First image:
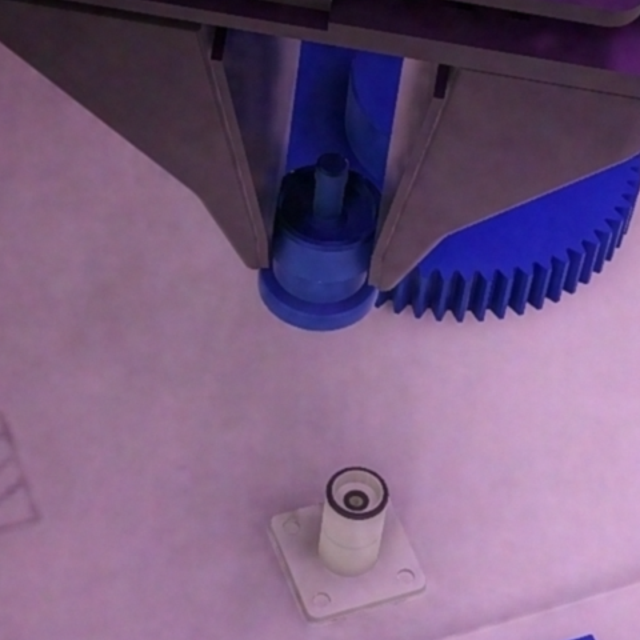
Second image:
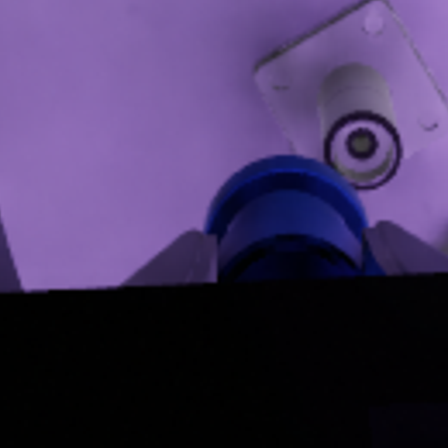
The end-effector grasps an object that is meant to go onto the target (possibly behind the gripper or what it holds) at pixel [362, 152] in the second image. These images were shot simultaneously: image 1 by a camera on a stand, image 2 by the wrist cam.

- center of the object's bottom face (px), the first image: (317, 286)
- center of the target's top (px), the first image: (357, 491)
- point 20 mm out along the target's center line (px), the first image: (371, 403)
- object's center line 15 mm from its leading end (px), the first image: (327, 205)
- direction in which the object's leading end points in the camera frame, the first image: [-0.14, 0.58, 0.80]
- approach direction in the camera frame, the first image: [-0.14, 0.58, 0.81]
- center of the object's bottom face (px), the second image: (286, 236)
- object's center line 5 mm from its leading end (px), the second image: (287, 263)
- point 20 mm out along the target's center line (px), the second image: (376, 237)
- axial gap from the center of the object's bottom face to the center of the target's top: 33.4 mm
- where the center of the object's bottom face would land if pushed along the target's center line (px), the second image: (278, 95)
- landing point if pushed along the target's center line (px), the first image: (299, 442)

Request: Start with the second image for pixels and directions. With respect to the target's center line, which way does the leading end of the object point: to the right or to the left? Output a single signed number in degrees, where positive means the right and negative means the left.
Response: 0

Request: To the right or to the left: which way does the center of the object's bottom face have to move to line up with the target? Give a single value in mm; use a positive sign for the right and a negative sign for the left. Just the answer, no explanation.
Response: +8.2

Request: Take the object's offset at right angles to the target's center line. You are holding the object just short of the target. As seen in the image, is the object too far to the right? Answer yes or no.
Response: No

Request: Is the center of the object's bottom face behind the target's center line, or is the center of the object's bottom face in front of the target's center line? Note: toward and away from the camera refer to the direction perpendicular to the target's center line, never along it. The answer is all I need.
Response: in front

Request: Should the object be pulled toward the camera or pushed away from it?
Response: pushed
